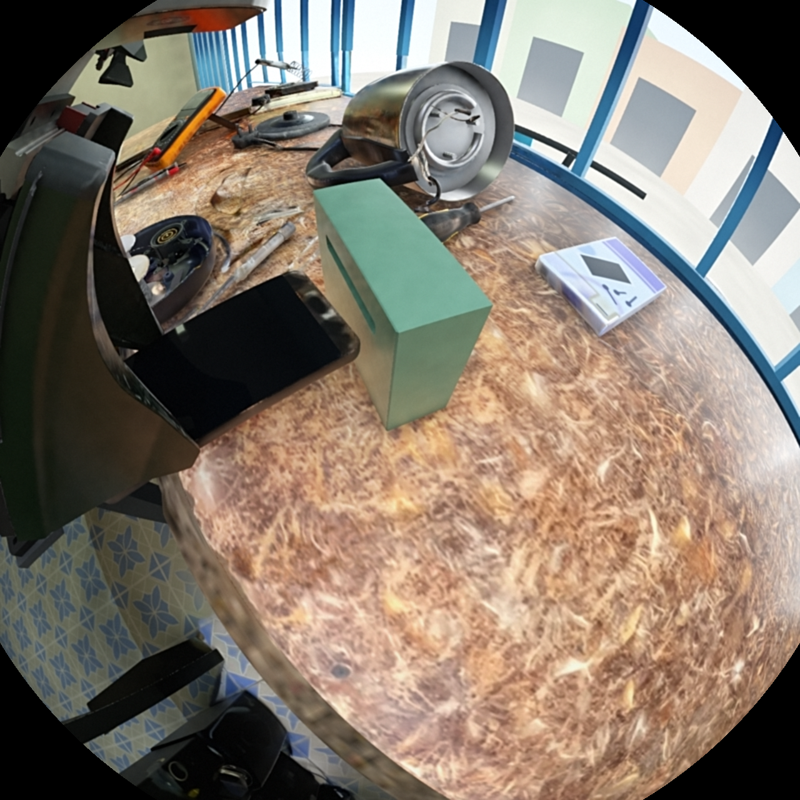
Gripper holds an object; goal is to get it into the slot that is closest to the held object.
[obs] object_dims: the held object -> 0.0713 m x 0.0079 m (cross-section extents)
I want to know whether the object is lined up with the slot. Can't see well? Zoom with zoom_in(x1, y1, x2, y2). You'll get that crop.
zoom_in(100, 90, 460, 450)
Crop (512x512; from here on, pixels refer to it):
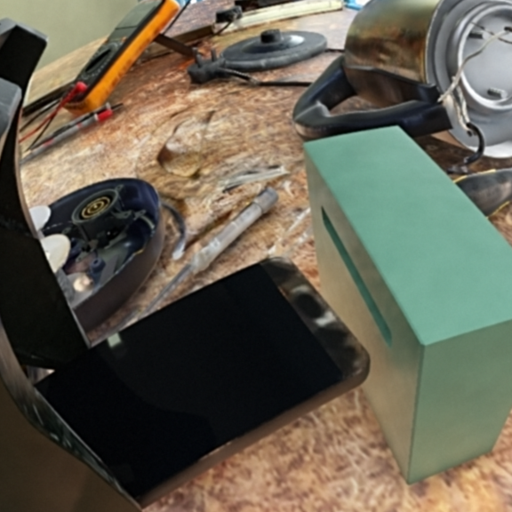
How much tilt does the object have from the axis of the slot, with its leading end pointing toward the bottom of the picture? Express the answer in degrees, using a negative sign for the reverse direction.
-6
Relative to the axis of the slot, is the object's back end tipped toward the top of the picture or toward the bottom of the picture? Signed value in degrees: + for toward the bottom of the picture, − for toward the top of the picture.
+6
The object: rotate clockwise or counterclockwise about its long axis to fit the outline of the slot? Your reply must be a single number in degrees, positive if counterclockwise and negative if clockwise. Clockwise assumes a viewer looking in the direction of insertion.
-1
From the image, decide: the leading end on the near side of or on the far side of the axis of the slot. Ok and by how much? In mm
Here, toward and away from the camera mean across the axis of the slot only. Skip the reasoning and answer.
far side, 11 mm
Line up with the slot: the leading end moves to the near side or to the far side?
near side
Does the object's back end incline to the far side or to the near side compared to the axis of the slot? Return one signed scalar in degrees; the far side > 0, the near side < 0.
-10
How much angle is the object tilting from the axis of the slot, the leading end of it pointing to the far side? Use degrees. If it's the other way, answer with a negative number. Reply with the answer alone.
+10
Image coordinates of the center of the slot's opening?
(351, 268)
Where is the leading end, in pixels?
(326, 306)
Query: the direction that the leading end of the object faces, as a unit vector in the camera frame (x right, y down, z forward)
[0.80, -0.49, 0.36]
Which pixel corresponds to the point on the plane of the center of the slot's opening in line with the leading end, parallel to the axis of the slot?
(353, 297)
